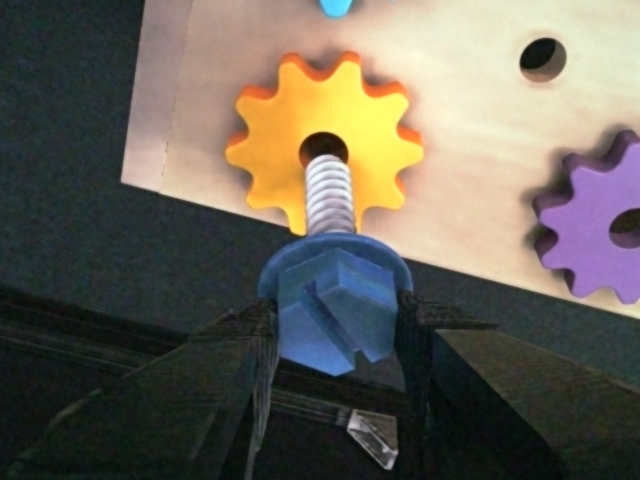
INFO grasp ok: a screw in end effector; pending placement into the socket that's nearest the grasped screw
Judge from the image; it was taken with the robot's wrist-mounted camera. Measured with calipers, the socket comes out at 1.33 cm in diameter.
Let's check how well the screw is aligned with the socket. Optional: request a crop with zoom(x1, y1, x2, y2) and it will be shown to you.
zoom(250, 100, 440, 290)
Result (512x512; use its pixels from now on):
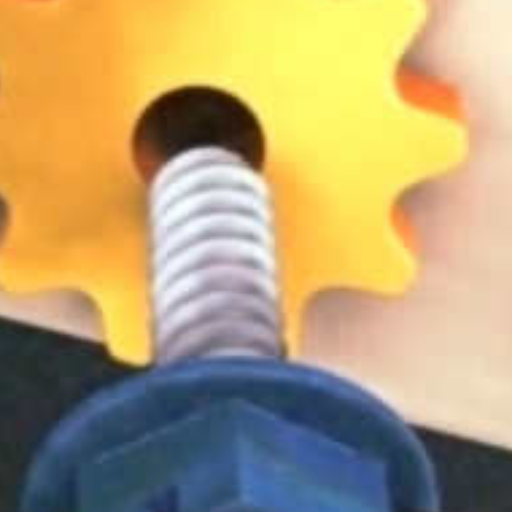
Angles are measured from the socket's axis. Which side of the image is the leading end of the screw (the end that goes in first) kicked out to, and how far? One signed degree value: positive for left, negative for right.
4.8°
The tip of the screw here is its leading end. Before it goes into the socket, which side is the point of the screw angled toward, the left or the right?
It's angled toward the left.
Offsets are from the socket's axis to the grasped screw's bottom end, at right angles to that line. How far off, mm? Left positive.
-0.9 mm
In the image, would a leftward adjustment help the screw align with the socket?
Yes
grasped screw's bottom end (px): (203, 191)
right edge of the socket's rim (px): (265, 155)
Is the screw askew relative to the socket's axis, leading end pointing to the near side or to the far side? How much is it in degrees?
8.1° to the near side
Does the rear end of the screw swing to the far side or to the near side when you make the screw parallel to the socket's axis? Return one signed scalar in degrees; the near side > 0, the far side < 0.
8.1
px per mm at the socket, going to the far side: 9.1
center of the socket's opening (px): (198, 148)
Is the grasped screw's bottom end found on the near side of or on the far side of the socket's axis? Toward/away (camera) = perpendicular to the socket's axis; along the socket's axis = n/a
far side
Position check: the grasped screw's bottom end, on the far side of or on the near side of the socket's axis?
far side
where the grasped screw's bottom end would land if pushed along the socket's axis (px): (203, 186)
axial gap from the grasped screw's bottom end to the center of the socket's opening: 1.3 mm
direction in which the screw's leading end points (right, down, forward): [-0.03, -0.65, 0.76]
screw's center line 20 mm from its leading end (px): (209, 314)
